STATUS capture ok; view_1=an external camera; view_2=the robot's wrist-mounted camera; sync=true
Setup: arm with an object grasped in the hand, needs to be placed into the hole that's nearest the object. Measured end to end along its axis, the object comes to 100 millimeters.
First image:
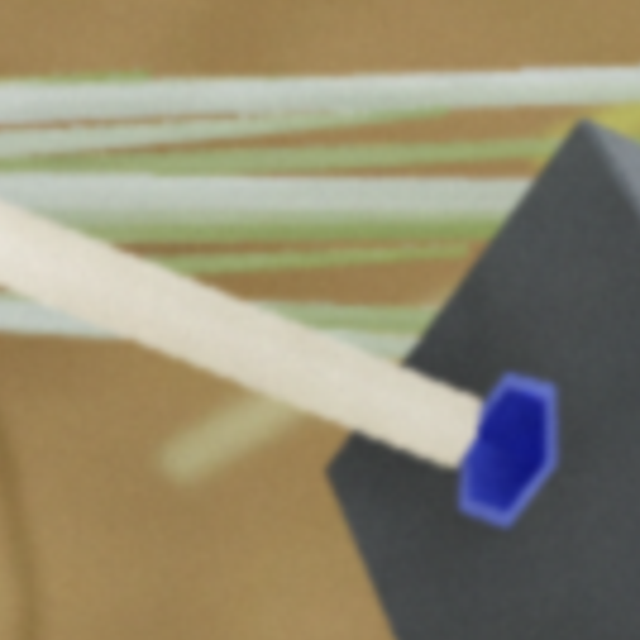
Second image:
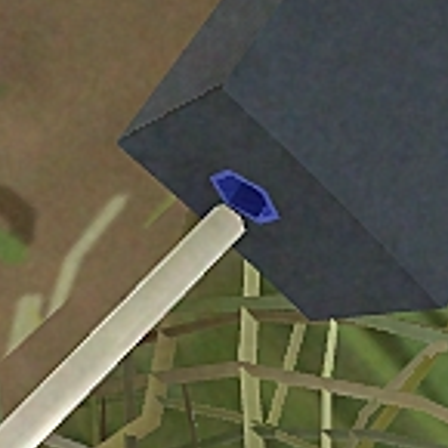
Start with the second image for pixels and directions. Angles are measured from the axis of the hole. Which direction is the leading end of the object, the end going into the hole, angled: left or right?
right
